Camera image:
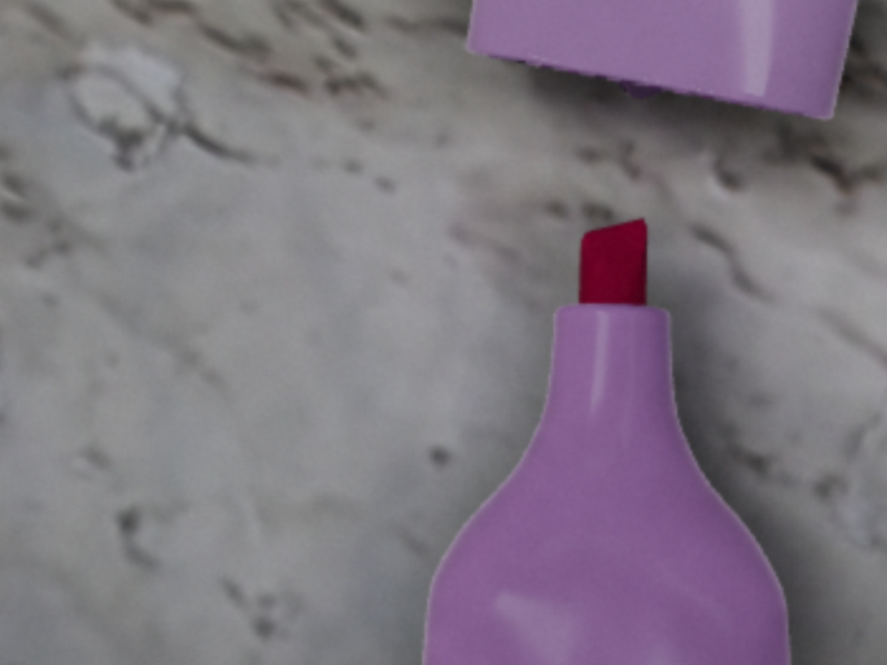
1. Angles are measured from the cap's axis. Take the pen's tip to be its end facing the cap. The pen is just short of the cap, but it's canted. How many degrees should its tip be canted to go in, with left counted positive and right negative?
-10°
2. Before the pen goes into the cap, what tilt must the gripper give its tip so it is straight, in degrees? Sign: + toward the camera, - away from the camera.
+12°
